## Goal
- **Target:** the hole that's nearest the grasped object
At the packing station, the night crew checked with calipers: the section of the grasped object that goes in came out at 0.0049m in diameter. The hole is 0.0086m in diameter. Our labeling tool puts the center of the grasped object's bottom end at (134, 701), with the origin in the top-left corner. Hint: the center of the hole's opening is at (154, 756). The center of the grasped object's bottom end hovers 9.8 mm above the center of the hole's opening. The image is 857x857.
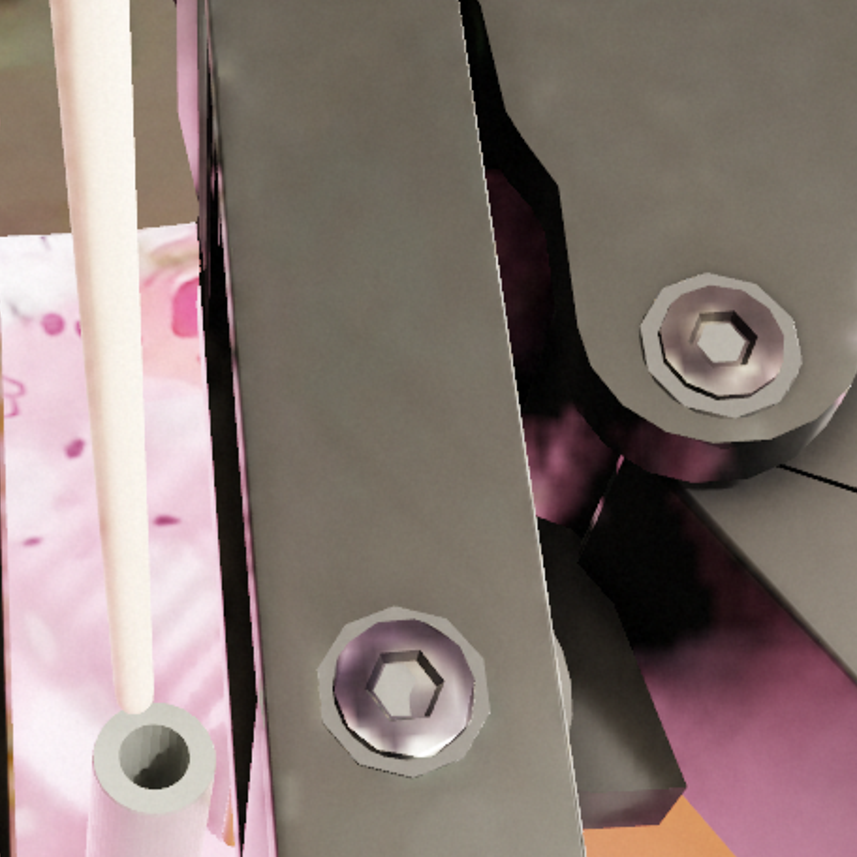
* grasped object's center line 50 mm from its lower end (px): (118, 456)
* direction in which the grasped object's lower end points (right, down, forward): [0.00, 0.65, 0.76]
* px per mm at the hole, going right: 8.2
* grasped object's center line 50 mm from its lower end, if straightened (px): (156, 459)
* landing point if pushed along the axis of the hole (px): (131, 740)
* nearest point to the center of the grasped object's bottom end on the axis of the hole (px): (158, 717)

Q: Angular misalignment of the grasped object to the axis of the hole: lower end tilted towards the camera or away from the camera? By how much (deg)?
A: 0.0°

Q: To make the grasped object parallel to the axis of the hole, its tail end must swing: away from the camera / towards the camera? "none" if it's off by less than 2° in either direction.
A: none

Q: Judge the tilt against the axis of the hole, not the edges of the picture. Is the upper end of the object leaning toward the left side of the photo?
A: Yes

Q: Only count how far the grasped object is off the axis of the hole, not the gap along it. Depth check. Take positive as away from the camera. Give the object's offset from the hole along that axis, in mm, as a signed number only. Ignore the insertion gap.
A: +2

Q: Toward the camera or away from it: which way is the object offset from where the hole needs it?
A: Away
